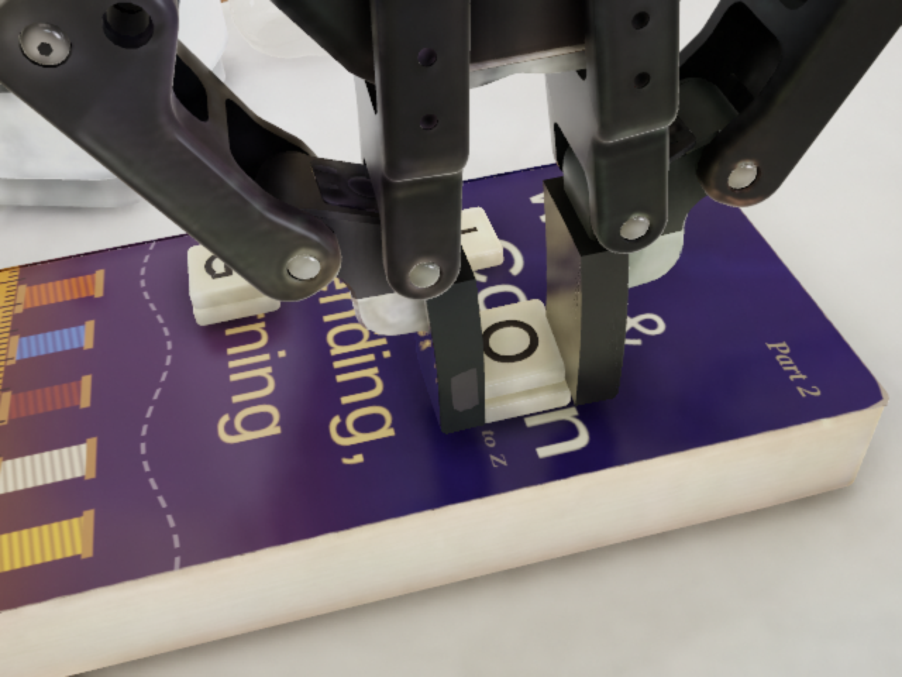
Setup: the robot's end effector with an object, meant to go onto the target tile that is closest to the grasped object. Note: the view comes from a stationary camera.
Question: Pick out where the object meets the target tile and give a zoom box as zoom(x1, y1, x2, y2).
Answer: zoom(400, 300, 590, 490)
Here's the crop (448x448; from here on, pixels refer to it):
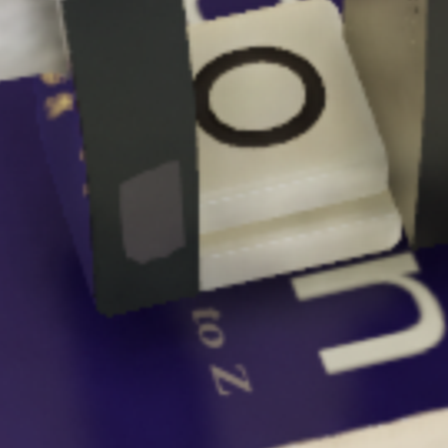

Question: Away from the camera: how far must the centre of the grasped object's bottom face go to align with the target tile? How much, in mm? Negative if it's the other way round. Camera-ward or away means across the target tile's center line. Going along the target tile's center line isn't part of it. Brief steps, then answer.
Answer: Bottom at [256, 127], target tile at [265, 157]
Gap along the axis ≈ 1.9 mm
Pushed straight on, it lands at [257, 142]
Its miss has a component of 15.4 px away from the camera
Scale that way ≈ 8.14 px/mm
Offset = 15.4 / 8.14 = 1.9 mm
Answer: -1.9

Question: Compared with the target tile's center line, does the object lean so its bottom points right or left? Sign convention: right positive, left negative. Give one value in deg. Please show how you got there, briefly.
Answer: Bottom at [256, 127]
10 mm back along its center line: [256, 54]
If it were straight, that would be at [252, 40]
The difference has a component of 3.2 px right
At about 12.04 px/mm, that's 3.2 / 12.04 = 0.3 mm
Its back end leans asin(0.3 / 10) = 2° that way, so its bottom points left
Answer: -2

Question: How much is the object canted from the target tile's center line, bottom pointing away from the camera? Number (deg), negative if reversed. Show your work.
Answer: Bottom at [256, 127]
10 mm back along its center line: [256, 54]
If it were straight, that would be at [252, 40]
The difference has a component of 13.3 px toward the camera
At about 8.08 px/mm, that's 13.3 / 8.08 = 1.6 mm
Its back end leans asin(1.6 / 10) = 9° that way, so its bottom points away from the camera
Answer: +9

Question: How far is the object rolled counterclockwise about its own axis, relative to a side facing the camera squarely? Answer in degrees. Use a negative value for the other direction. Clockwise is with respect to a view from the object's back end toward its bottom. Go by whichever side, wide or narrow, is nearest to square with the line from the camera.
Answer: +16

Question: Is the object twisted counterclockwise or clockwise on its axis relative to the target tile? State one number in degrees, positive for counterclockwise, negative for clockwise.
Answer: 0
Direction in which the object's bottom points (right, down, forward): [0.05, 0.61, 0.79]
